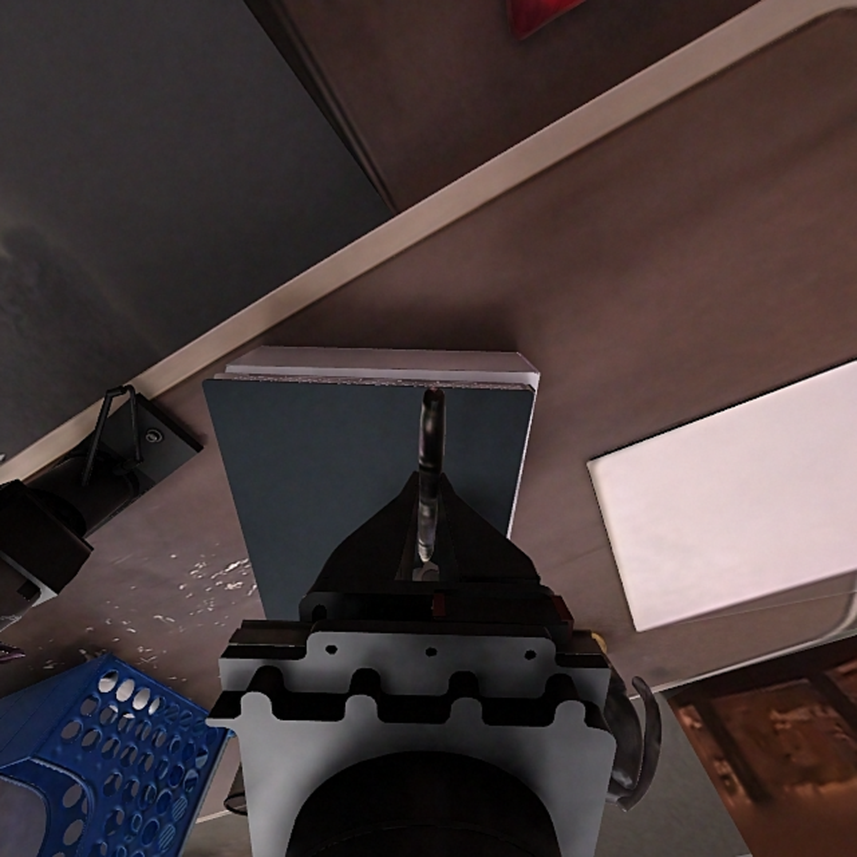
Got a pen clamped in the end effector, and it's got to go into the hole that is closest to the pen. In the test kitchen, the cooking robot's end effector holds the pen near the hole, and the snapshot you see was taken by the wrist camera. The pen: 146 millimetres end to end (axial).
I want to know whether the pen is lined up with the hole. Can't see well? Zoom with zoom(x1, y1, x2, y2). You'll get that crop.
zoom(380, 500, 520, 640)
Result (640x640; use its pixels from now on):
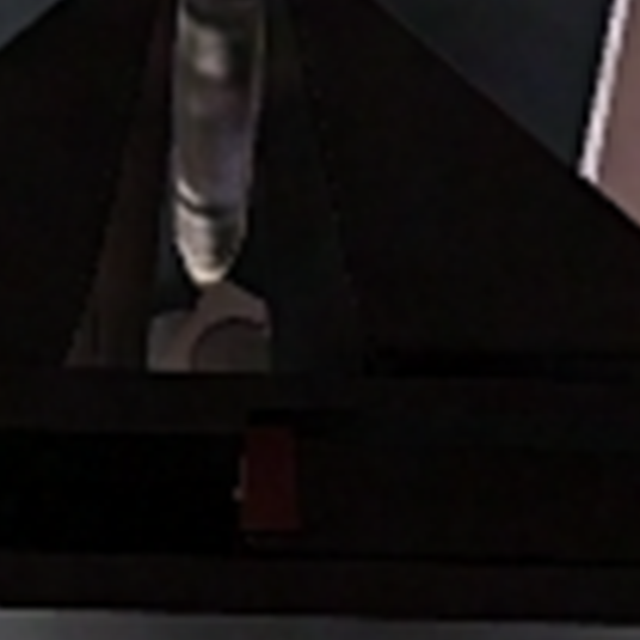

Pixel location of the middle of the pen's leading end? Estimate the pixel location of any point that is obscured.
(206,276)

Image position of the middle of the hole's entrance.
(238,365)

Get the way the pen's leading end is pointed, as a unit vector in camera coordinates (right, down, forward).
[-0.03, 0.69, 0.73]

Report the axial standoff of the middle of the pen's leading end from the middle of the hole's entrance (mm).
32.2 mm

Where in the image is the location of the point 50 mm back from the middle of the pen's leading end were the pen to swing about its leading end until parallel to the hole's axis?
(216,81)

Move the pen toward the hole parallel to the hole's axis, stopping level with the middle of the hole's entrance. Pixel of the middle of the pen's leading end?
(202,373)

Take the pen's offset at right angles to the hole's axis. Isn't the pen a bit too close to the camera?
Yes

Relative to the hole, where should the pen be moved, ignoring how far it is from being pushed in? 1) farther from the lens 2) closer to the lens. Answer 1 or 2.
1

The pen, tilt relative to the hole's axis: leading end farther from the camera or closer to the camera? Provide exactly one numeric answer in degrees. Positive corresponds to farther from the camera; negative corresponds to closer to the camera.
5

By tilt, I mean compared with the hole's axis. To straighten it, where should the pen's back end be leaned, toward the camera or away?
It should be leaned away from the camera.
